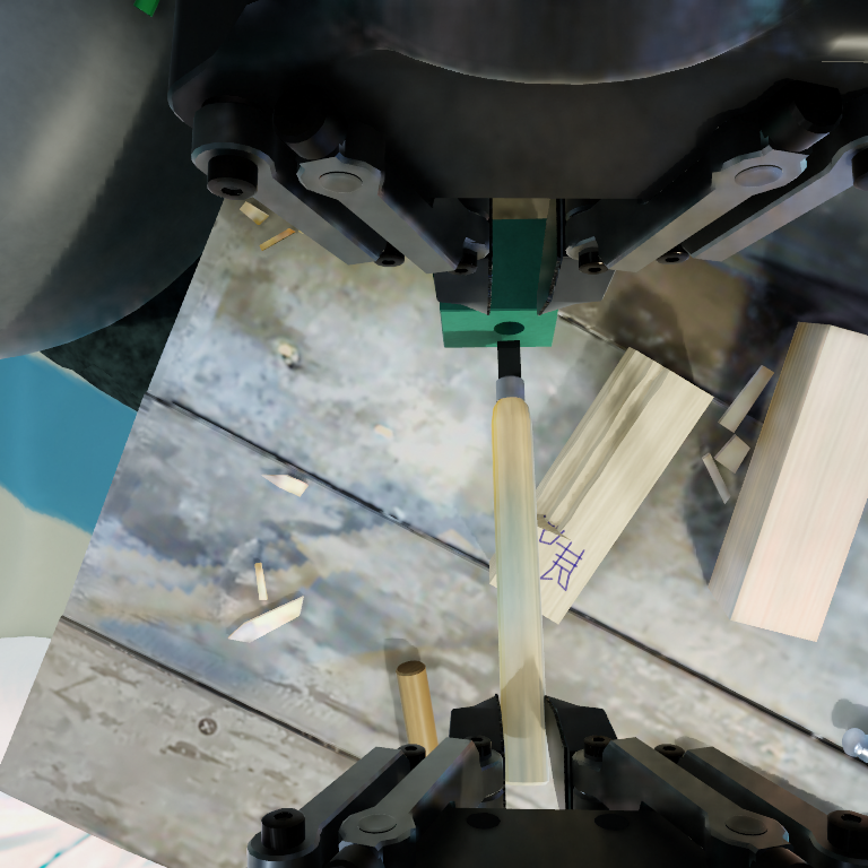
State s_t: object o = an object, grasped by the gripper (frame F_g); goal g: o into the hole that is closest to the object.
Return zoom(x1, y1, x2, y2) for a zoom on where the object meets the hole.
zoom(430, 310, 550, 430)
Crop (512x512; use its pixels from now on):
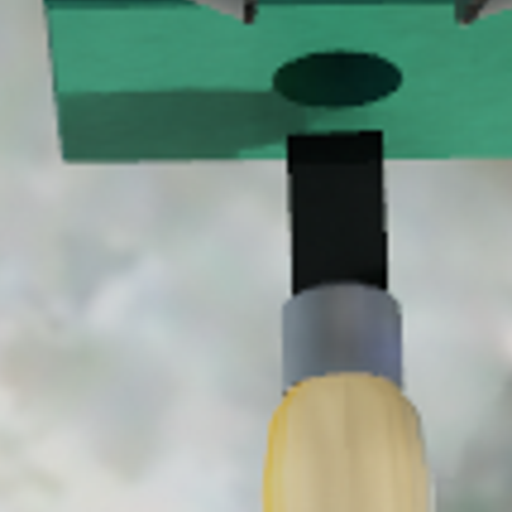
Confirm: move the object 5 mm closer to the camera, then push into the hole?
Yes. It's already straight, so go ahead.
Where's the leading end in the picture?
(334, 129)
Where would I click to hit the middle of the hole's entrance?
(337, 80)
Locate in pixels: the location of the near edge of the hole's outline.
(336, 50)
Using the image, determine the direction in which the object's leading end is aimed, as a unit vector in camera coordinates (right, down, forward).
[-0.01, -0.95, 0.31]
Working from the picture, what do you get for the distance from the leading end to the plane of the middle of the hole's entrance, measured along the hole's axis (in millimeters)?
2 mm
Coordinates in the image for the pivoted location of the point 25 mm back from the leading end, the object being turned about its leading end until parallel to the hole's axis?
(339, 454)
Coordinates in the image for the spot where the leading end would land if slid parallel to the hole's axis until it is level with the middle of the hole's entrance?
(334, 108)
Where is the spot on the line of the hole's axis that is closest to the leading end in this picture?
(337, 101)
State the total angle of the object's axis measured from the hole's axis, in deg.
1°
